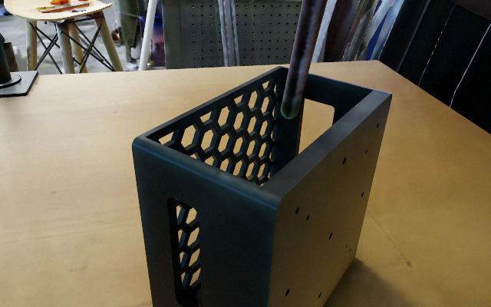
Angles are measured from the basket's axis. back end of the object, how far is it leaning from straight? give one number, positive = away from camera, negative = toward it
-27.3°
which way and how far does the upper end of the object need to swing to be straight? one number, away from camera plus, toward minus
+27.3°
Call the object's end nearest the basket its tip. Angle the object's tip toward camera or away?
toward
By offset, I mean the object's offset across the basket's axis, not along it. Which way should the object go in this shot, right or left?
It should go left.
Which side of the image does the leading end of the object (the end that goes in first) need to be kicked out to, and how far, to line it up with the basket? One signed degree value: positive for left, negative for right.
-4.5°
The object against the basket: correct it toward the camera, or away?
away
